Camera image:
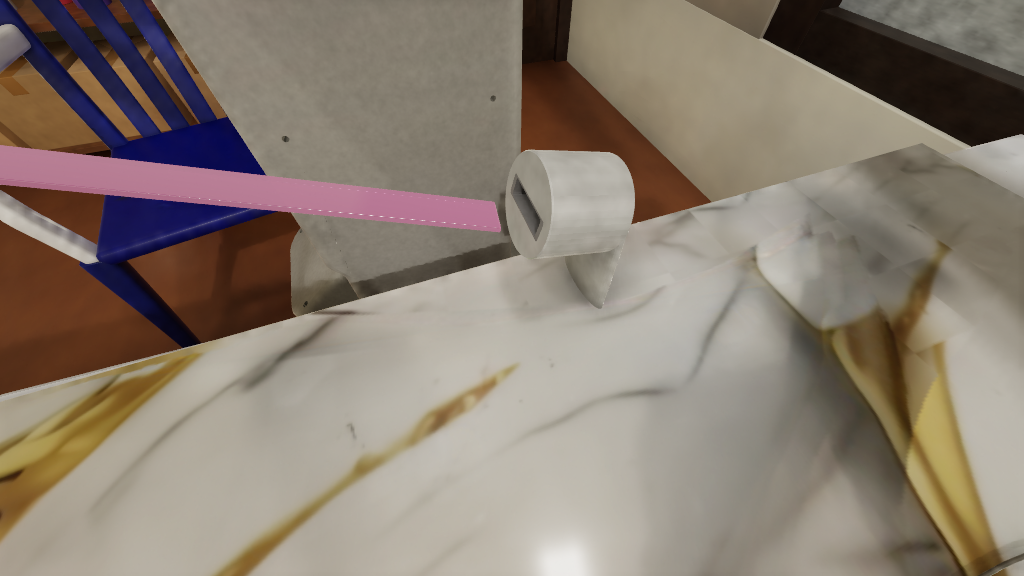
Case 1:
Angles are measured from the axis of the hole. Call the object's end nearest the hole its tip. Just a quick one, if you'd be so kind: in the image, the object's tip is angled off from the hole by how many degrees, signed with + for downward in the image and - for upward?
+8.3°

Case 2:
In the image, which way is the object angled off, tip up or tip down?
Tip down

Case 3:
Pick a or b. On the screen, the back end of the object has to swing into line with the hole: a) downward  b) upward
a

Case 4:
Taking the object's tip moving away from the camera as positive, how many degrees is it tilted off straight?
-10.5°

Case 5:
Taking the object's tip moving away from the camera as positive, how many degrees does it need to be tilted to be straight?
10.5°

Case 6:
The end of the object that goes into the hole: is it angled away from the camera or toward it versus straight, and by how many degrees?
Toward the camera, 10.5°

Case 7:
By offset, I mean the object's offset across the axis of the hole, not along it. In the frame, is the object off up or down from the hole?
down

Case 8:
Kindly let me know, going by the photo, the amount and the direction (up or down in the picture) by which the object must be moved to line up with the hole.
Up, 3.4 mm

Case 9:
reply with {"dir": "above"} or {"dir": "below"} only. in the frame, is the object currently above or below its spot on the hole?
{"dir": "below"}

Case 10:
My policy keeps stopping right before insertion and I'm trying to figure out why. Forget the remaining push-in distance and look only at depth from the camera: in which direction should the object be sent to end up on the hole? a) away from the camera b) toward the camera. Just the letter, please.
b

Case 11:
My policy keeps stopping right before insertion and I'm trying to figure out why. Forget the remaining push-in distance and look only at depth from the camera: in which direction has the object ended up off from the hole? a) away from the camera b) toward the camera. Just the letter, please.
a
